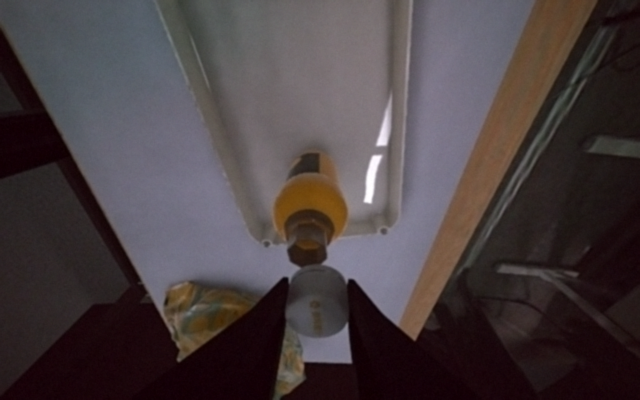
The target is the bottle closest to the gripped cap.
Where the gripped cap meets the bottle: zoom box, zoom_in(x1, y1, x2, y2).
zoom_in(230, 200, 370, 340)
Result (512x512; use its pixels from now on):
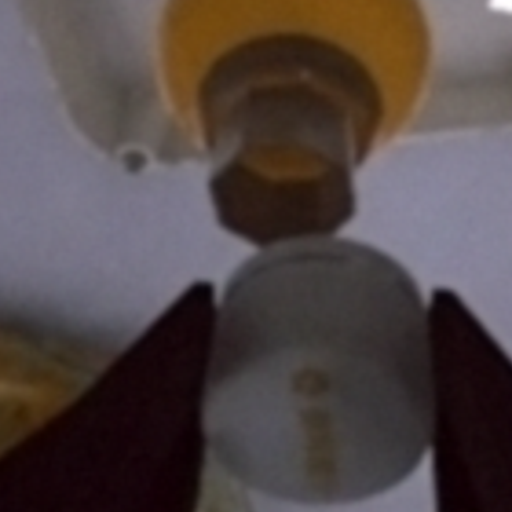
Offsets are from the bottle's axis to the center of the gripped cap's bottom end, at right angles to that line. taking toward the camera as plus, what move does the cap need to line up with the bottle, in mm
+3.6 mm
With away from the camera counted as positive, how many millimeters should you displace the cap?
-3.6 mm
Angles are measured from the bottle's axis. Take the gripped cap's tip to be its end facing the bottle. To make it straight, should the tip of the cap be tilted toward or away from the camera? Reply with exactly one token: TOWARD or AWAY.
TOWARD
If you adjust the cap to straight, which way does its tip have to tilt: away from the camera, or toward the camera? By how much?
Toward the camera, 5 degrees
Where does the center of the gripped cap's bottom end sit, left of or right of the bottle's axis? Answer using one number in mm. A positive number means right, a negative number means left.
7.0
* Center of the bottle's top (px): (282, 199)
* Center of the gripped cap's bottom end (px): (322, 315)
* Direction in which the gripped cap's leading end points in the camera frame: [0.02, -0.42, 0.91]
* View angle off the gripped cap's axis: 47°
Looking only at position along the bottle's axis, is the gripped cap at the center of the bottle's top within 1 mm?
No
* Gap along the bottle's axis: 19.7 mm
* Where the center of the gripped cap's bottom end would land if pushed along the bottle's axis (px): (323, 216)
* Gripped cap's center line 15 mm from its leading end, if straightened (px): (320, 413)
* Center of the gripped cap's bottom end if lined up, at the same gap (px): (275, 297)
